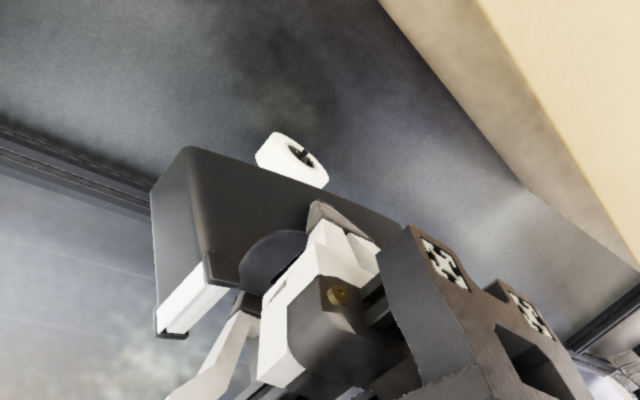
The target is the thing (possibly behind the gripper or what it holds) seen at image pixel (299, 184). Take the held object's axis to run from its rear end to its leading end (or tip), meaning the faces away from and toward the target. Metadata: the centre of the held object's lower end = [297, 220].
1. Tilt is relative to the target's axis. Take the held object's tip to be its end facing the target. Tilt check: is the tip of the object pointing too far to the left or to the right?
left
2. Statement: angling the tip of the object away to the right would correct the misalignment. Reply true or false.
true
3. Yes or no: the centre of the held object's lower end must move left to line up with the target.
No
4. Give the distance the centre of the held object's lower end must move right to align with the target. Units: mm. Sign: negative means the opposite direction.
7.1
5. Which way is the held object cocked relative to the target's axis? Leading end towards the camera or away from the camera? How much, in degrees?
Towards, 14°
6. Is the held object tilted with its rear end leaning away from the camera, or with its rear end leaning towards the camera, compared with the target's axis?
Away
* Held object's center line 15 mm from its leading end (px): [305, 240]
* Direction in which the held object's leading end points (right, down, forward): [-0.33, -0.69, 0.65]
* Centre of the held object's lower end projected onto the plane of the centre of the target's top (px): [288, 188]
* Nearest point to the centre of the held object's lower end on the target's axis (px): [309, 215]
